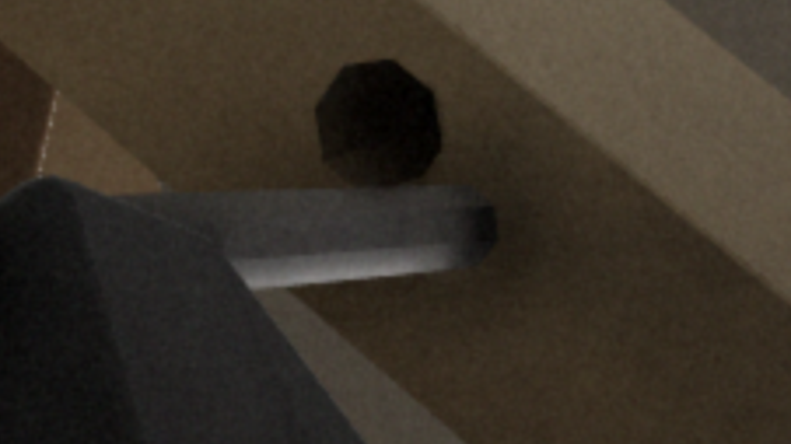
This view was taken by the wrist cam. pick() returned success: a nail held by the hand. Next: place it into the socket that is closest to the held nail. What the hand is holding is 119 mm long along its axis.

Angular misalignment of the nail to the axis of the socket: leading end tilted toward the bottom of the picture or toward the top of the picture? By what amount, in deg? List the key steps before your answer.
Leading end at (461, 227)
30 mm back along its center line: (255, 240)
If it were straight, that would be at (231, 318)
The difference has a component of 66.2 px toward the top of the picture
At about 19.25 px/mm, that's 66.2 / 19.25 = 3.4 mm
Its tail end leans asin(3.4 / 30) = 7° that way, so its leading end points toward the bottom of the picture
So: Down, 7°
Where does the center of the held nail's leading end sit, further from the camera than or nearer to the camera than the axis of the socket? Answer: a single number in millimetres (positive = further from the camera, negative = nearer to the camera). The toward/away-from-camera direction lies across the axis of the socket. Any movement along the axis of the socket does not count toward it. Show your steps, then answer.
Leading end at (461, 227), socket at (378, 127)
Gap along the axis ≈ 2.1 mm
Pushed straight in, it lands at (474, 221)
Its miss has a component of 60.7 px nearer to the camera
Scale that way ≈ 14.57 px/mm
Offset = 60.7 / 14.57 = 4.2 mm
So: -4.2
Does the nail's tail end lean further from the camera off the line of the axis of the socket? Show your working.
Leading end at (461, 227)
30 mm back along its center line: (255, 240)
If it were straight, that would be at (231, 318)
The difference has a component of 44.6 px nearer to the camera
At about 16.81 px/mm, that's 44.6 / 16.81 = 2.7 mm
Its tail end leans asin(2.7 / 30) = 5° that way, so its leading end points further from the camera
So: No
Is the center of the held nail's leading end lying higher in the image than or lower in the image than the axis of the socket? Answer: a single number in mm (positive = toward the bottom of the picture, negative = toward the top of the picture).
7.4
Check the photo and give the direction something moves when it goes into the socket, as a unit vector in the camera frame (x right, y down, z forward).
[0.40, -0.06, 0.92]
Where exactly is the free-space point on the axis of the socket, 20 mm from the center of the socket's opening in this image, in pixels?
(227, 174)
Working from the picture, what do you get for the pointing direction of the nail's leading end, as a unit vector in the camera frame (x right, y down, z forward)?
[0.35, 0.07, 0.93]
